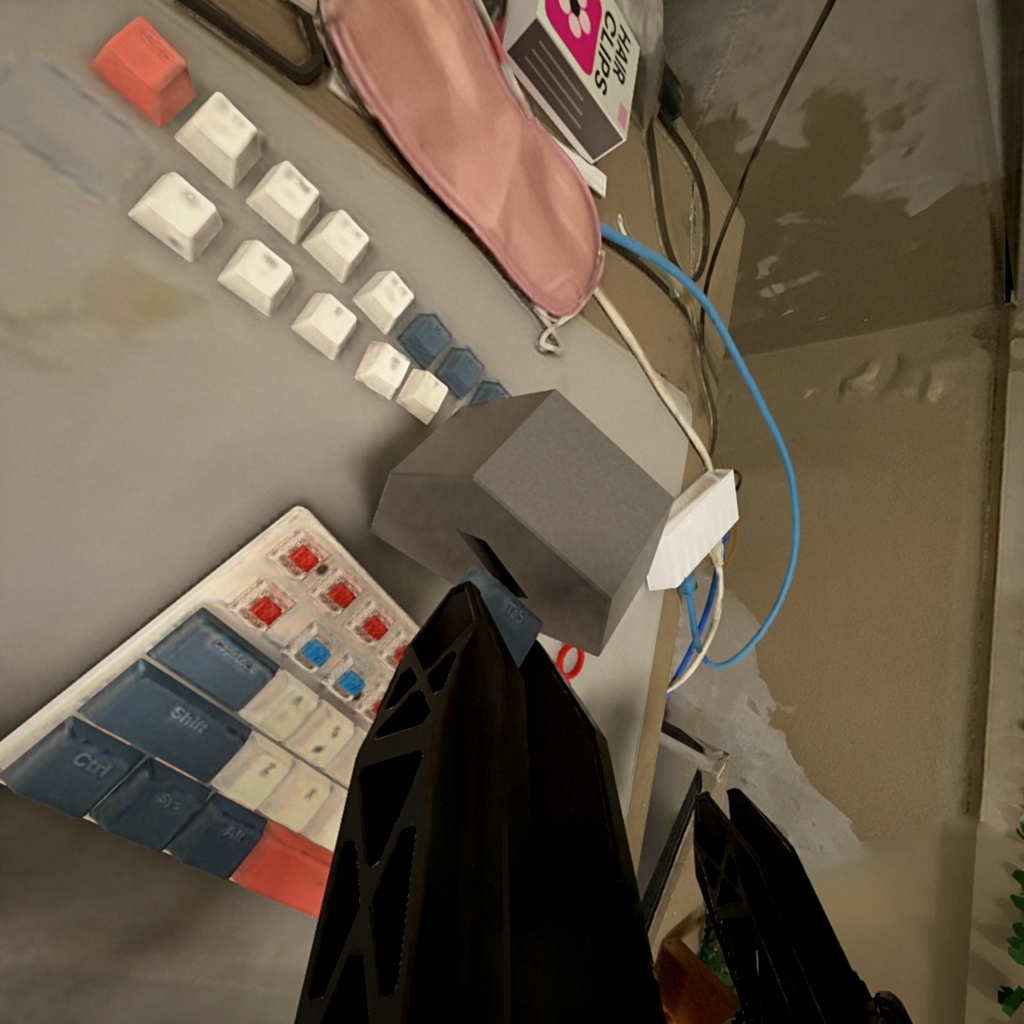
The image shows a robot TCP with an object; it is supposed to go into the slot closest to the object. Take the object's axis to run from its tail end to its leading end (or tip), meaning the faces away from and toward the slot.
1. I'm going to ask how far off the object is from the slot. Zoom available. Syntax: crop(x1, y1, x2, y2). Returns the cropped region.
crop(450, 470, 660, 680)
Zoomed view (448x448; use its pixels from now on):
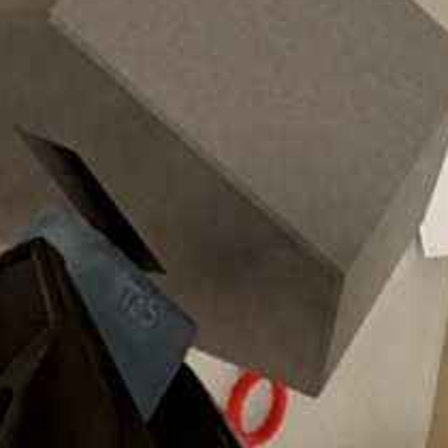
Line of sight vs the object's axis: 80.5°
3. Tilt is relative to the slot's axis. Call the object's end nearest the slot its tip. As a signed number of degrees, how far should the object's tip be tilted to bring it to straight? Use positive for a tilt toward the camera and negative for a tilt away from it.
-7.5°
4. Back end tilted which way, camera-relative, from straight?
Away from the camera.
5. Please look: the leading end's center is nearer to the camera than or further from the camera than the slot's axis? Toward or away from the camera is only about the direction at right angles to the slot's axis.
Nearer
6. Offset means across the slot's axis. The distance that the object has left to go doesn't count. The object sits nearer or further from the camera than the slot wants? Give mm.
Nearer, 4.6 mm.
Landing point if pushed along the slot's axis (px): (156, 241)
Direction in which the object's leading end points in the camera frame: [0.55, -0.77, 0.32]
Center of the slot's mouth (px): (96, 208)
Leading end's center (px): (136, 268)
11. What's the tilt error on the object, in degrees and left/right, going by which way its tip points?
3.9° left
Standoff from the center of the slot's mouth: 4.4 mm
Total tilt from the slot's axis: 8.4°
